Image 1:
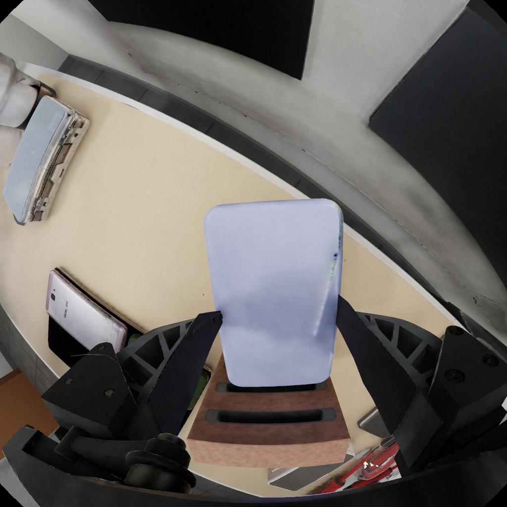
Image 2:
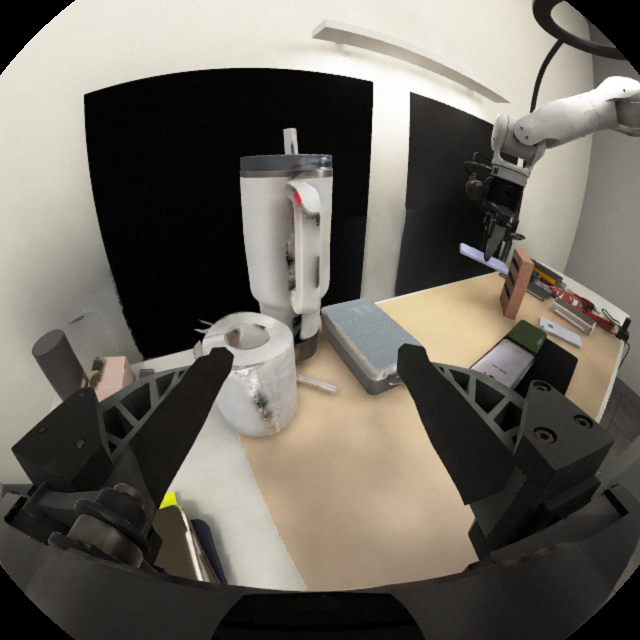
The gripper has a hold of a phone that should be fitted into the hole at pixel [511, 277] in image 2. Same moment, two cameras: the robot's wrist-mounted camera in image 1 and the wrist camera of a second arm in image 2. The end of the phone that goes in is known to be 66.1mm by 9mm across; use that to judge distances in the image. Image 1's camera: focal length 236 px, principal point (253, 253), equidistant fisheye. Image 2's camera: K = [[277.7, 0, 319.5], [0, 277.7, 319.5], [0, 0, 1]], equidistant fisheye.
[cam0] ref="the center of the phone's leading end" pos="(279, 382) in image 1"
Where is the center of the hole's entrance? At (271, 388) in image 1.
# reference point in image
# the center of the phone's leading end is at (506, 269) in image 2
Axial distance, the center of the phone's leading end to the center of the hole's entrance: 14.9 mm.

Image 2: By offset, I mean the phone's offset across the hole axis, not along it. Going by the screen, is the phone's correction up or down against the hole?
The correction is down on the screen.
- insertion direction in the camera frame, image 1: [0.06, 0.99, 0.11]
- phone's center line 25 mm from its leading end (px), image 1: (279, 355)
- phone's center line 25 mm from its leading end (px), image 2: (496, 264)

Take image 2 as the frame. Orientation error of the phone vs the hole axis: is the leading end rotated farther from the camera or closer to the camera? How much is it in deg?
3° farther

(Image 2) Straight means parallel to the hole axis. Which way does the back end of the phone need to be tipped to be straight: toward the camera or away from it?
The back end needs to be tipped away from the camera.
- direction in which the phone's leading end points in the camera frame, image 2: [0.88, 0.40, -0.27]
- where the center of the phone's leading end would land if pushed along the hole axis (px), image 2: (512, 271)
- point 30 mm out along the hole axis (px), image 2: (498, 273)
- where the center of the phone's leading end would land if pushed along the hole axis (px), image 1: (279, 398)

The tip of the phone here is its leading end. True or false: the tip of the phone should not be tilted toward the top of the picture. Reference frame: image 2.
False

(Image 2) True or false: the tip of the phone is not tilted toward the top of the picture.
True
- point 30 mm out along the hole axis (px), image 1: (269, 354)

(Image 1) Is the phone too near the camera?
Yes

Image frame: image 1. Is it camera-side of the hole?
Yes.

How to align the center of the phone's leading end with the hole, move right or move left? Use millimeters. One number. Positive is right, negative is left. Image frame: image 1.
-5.9

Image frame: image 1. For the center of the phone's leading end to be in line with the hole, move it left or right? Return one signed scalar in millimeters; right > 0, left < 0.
-5.9
